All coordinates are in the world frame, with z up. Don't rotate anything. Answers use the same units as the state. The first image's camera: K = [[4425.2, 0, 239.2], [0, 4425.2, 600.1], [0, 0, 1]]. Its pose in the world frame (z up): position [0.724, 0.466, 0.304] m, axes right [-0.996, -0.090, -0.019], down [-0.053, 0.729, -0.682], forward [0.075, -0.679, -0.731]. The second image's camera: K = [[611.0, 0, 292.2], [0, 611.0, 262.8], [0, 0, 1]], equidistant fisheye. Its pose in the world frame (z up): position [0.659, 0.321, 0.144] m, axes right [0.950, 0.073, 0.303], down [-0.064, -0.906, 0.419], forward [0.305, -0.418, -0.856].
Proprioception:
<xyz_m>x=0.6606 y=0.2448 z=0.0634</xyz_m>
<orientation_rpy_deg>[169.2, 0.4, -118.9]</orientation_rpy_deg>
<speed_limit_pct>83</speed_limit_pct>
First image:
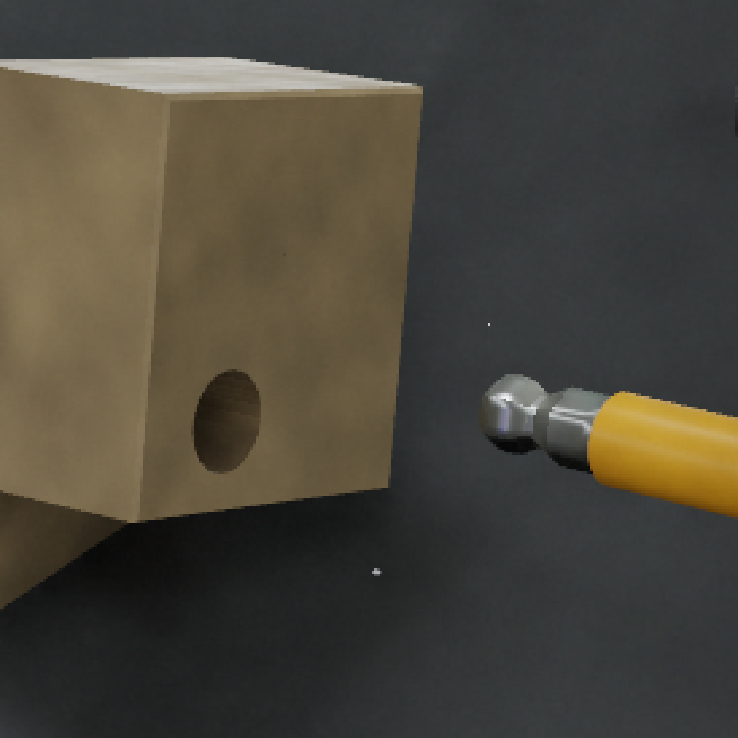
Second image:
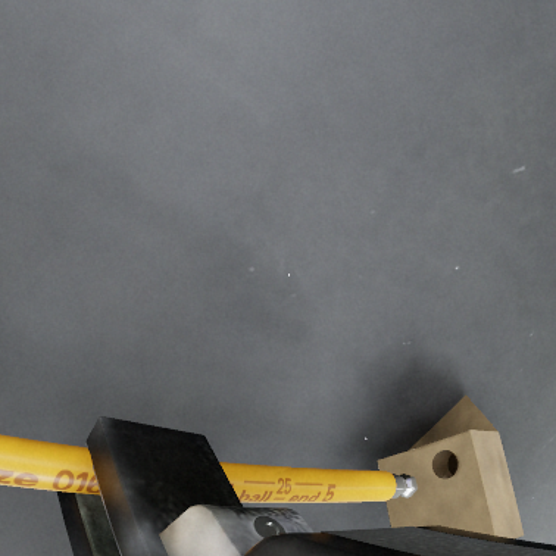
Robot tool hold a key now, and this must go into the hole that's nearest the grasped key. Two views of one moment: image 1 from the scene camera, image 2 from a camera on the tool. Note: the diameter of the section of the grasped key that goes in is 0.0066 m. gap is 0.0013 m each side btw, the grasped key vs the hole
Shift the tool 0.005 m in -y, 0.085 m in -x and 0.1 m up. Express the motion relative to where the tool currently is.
x=-0.0850 y=-0.0050 z=0.1000

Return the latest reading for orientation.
[169.2, 0.4, -118.9]

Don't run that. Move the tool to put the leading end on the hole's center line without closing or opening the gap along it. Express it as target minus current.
x=-0.0017 y=0.0016 z=-0.0070
